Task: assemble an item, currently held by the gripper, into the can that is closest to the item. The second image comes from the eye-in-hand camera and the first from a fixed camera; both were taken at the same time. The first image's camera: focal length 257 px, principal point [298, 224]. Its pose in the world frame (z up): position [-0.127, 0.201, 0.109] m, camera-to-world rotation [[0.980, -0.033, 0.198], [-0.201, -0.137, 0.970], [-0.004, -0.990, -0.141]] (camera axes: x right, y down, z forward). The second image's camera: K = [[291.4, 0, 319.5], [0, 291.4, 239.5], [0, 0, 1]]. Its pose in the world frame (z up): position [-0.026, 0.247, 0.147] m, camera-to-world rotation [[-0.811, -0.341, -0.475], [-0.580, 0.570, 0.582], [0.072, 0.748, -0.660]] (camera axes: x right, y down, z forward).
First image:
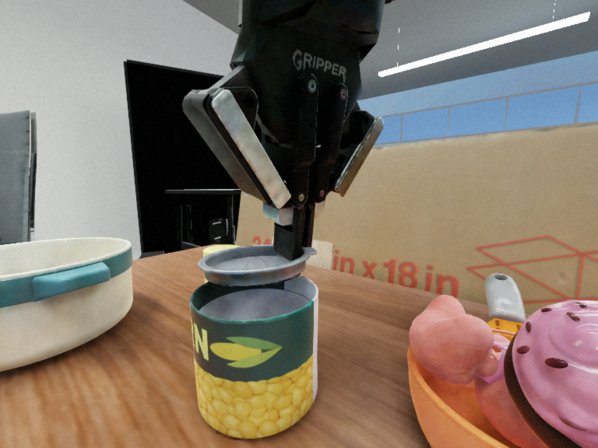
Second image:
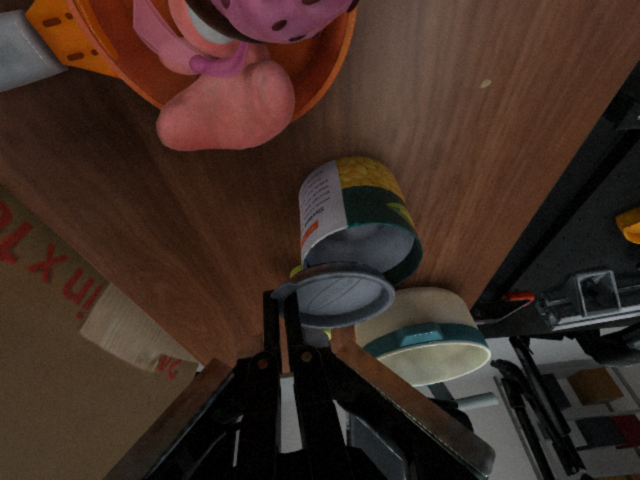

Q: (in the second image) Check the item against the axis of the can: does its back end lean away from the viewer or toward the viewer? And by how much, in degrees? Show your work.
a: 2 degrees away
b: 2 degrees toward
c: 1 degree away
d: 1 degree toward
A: If it were straight, the item would be seen about 59° from end-on
It's seen about 60° from end-on
Its back end leans 60 - 59 = 1° away from the viewer, so its leading end points toward the viewer
So: c

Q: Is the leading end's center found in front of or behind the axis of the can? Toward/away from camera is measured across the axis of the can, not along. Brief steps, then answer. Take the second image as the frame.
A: The second image: leading end at [333, 290], can at [362, 264]
The first image: leading end at [256, 269], can at [256, 290]
Let g be the gap along the axis, d the offset away from the second image's camera, and s the offset to the right in the second image
s ≈ -18.0 mm
In the second image it looks 11.3 mm out along the axis: 0.82 g + 0.58 d + 0.04 s = 11.3
In the first image it looks 0.5 mm across the axis (right is positive): -0.72 d - 0.69 s = 0.5
Solving: g = 2.9 mm, d = 16.6 mm
So: behind
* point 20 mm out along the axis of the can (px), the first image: [255, 253]
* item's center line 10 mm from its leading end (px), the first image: [255, 254]
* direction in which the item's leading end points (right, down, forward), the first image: [0.03, 0.99, 0.13]
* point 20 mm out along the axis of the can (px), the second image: [369, 297]
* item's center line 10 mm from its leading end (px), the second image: [335, 306]
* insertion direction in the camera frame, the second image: [-0.07, -0.75, 0.66]
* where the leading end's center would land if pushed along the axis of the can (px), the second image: [333, 286]
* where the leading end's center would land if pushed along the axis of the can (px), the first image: [256, 274]

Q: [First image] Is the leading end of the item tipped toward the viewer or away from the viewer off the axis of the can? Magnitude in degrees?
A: toward, 1 degree
